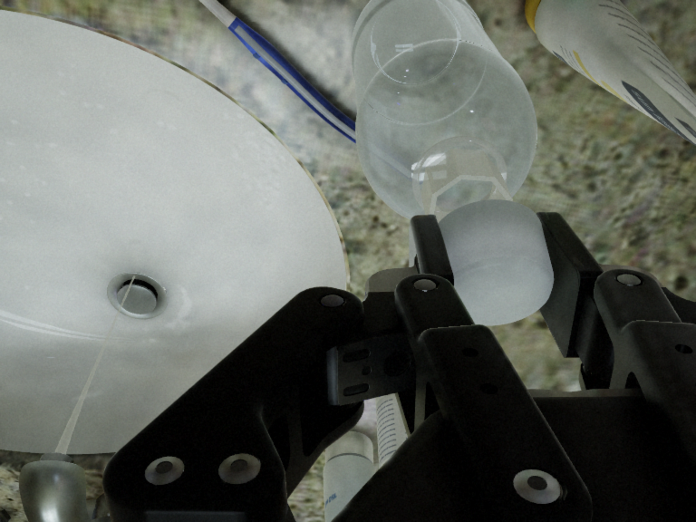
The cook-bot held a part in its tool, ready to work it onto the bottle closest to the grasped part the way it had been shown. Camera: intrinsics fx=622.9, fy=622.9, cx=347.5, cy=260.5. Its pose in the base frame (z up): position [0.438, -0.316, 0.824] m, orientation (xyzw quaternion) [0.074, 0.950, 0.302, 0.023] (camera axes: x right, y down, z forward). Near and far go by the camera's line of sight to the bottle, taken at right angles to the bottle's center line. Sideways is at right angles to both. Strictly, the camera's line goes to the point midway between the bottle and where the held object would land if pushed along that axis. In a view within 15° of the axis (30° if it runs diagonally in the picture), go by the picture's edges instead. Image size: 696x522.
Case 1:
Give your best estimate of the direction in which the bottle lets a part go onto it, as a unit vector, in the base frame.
[0.00, 0.00, -1.00]
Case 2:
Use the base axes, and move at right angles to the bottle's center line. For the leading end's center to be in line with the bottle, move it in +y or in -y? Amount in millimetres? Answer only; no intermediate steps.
-y, 2 mm
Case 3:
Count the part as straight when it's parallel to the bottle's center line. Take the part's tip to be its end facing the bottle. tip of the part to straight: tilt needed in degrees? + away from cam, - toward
+14°
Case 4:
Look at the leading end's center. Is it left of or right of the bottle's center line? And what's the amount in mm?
right, 2 mm
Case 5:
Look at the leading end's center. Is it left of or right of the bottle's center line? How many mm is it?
right, 2 mm
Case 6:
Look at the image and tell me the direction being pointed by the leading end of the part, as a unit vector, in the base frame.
[-0.04, -0.26, -0.97]
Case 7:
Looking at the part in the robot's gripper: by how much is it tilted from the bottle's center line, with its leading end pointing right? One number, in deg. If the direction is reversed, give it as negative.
5
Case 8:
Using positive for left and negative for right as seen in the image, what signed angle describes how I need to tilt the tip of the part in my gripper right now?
5°
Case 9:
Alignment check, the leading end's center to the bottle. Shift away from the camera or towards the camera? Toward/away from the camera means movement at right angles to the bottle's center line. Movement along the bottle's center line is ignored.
towards
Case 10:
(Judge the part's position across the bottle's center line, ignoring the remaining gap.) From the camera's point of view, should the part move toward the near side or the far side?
Toward the near side.
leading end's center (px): [485, 238]
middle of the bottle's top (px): [469, 211]
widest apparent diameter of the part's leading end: 113 px
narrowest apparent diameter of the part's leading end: 72 px
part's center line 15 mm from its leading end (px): [494, 283]
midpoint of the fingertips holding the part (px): [481, 246]
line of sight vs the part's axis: 49 degrees
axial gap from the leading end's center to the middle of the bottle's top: 10 mm
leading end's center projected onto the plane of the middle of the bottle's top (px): [478, 218]
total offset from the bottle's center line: 3 mm
